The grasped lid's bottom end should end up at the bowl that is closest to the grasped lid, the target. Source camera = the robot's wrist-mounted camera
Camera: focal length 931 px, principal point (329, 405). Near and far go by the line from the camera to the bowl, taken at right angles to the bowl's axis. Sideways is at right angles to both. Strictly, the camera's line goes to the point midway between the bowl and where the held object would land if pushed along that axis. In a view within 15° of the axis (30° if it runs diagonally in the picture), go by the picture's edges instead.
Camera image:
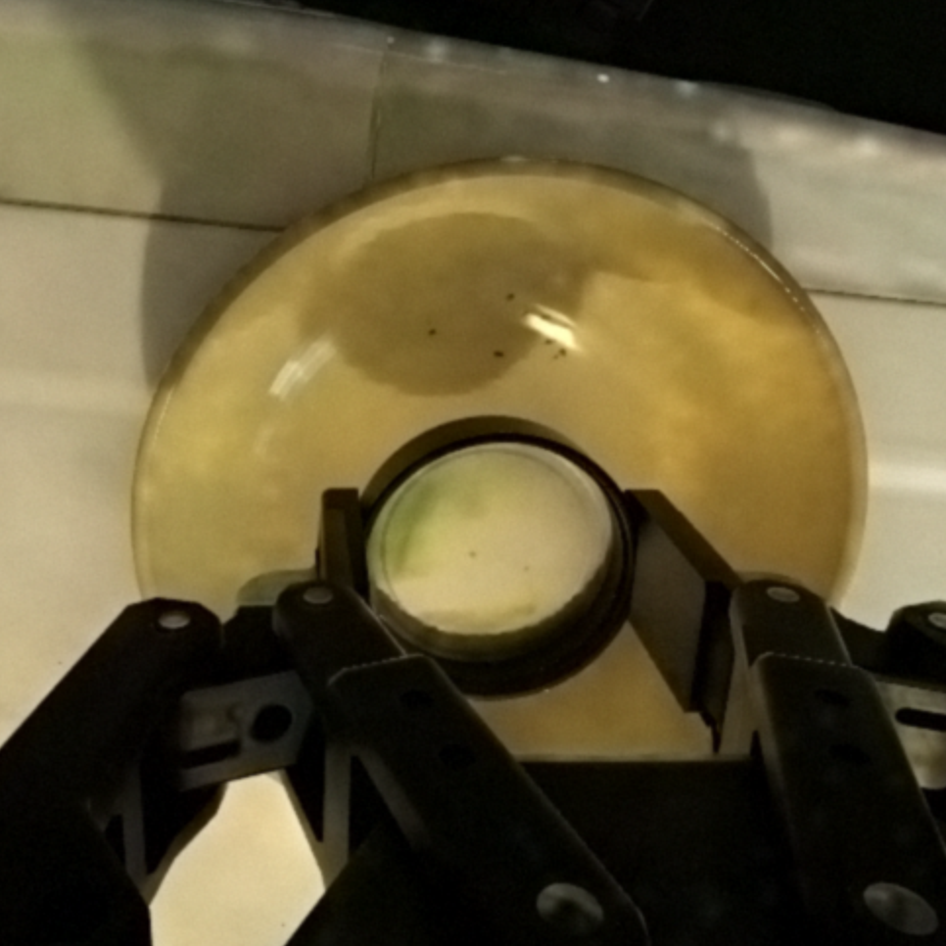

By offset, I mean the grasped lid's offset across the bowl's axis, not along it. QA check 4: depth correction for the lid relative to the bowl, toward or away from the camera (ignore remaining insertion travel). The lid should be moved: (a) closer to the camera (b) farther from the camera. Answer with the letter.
b

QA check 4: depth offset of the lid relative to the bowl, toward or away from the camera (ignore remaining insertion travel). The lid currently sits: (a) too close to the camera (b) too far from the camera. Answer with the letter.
a
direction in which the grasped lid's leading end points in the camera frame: [-0.03, -0.27, 0.96]

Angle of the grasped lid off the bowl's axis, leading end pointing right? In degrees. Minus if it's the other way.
-1

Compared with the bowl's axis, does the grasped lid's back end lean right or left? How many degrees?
1° right
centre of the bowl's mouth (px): (499, 535)
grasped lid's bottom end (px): (483, 543)
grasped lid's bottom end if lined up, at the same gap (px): (509, 558)
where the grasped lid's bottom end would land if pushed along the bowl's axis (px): (475, 521)
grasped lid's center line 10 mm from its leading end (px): (494, 567)
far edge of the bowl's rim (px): (614, 807)
